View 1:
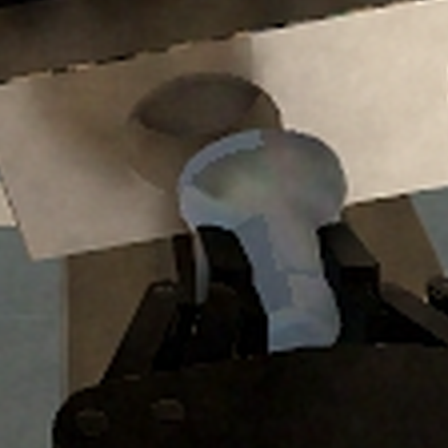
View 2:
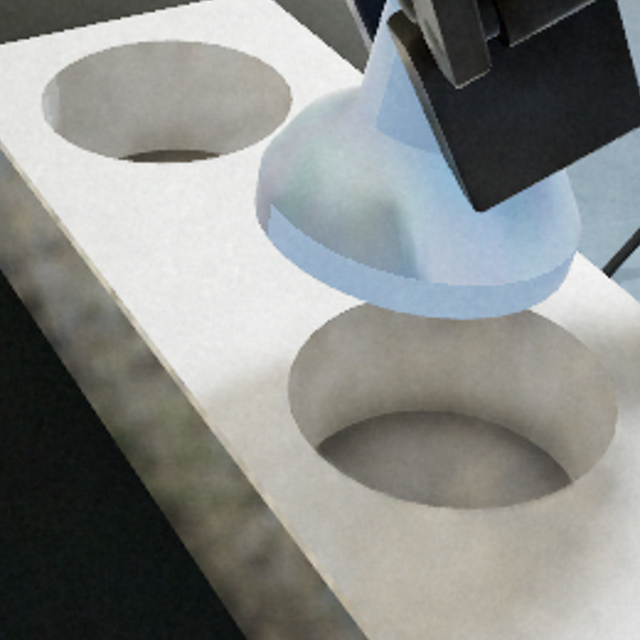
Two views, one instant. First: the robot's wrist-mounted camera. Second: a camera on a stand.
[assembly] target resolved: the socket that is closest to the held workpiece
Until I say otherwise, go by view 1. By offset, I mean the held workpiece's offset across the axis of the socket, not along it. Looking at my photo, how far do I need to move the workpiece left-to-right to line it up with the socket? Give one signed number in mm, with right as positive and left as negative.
-10 mm
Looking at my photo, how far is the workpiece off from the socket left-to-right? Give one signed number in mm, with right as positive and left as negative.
+10 mm
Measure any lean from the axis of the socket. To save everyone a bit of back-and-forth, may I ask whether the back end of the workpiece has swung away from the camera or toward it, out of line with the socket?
Away
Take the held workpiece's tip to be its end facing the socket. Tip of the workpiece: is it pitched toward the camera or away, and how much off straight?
Toward, 8°
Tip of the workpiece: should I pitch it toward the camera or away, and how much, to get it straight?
Away, 8°
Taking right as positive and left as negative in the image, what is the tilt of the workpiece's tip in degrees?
2°
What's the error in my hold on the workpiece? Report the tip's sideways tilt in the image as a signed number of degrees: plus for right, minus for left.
2°
